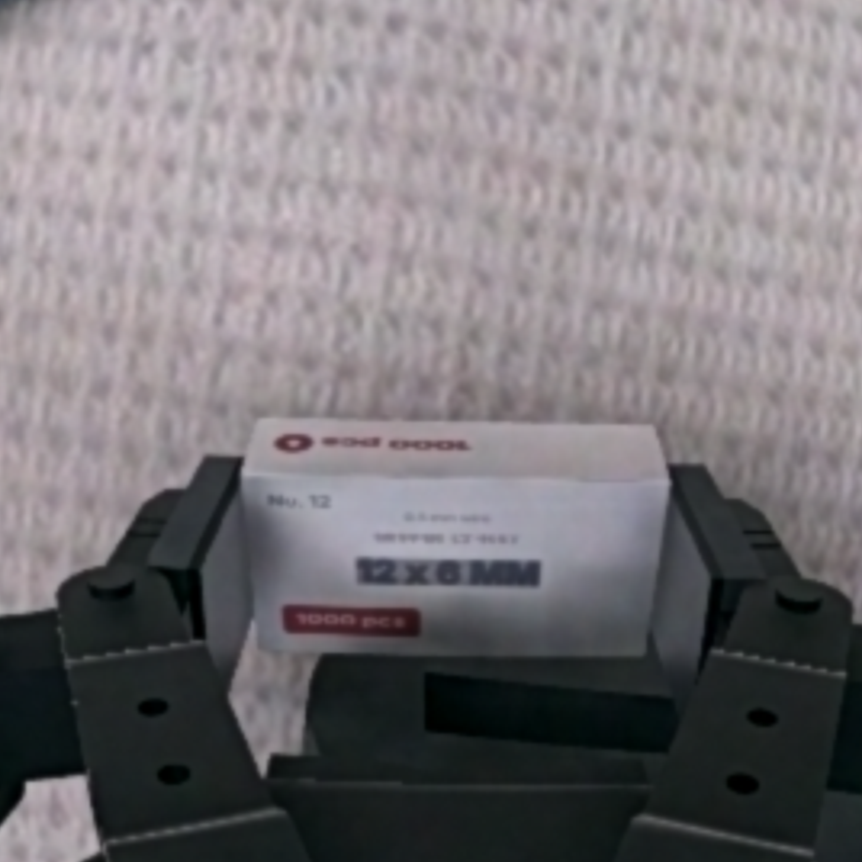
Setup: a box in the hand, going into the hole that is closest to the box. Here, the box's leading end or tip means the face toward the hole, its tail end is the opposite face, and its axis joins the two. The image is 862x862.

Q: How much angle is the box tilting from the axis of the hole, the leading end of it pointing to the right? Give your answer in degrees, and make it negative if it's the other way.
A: +5.9

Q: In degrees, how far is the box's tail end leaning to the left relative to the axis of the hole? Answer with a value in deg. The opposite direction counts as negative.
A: +5.9

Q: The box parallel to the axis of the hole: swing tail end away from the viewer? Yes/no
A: yes

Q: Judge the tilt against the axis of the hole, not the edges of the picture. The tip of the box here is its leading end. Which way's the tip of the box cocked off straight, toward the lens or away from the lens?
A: Away
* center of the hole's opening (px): (609, 719)
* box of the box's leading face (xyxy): [256, 587, 645, 658]
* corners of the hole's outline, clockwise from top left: (423, 671), (766, 704), (795, 762), (425, 731)
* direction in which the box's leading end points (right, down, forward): [-0.01, 0.88, 0.47]
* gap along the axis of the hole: 1.10 cm
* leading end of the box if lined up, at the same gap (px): (626, 658)
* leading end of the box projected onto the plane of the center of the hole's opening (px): (439, 686)
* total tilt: 13.2°
